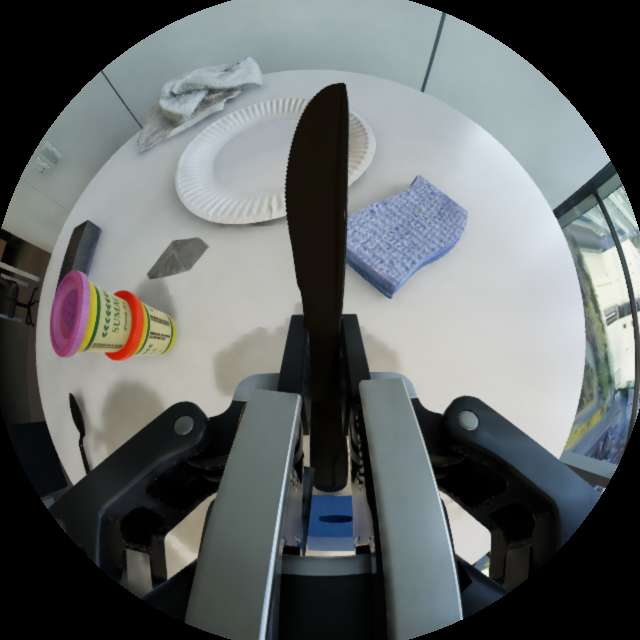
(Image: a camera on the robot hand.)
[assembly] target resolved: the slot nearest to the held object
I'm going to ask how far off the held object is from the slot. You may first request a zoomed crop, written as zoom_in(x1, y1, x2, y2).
zoom_in(250, 390, 430, 570)
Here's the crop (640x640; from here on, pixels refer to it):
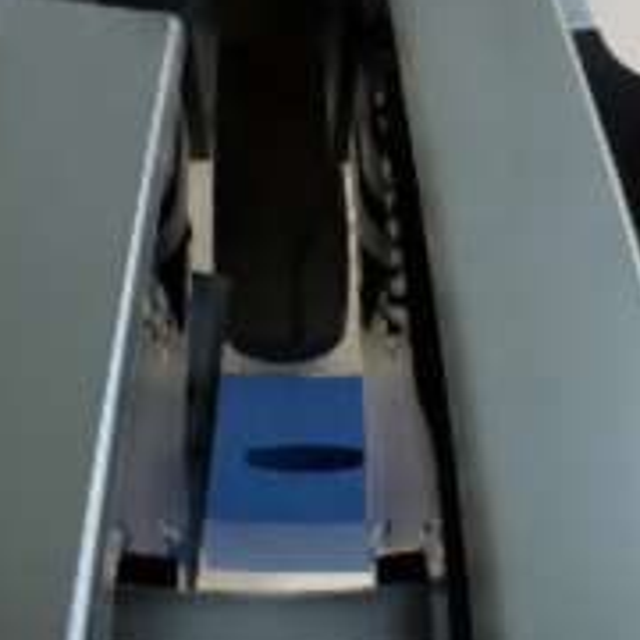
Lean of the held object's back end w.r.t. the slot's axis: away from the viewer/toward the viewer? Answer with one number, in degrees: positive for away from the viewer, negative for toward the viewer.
-1
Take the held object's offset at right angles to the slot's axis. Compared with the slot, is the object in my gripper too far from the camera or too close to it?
It's too far from the camera.
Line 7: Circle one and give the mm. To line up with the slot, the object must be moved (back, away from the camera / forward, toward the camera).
Forward, toward the camera, 7.0 mm
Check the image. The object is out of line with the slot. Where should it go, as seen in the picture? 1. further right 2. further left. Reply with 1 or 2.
1
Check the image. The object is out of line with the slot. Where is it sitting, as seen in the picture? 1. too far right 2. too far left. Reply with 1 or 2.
2
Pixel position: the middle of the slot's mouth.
(304, 458)
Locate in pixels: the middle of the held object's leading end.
(282, 359)
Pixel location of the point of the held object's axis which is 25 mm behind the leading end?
(282, 276)
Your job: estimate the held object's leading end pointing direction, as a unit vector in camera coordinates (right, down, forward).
[0.03, 0.96, 0.29]
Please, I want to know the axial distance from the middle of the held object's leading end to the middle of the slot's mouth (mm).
27.1
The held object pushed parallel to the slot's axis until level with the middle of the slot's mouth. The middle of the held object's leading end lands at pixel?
(280, 427)
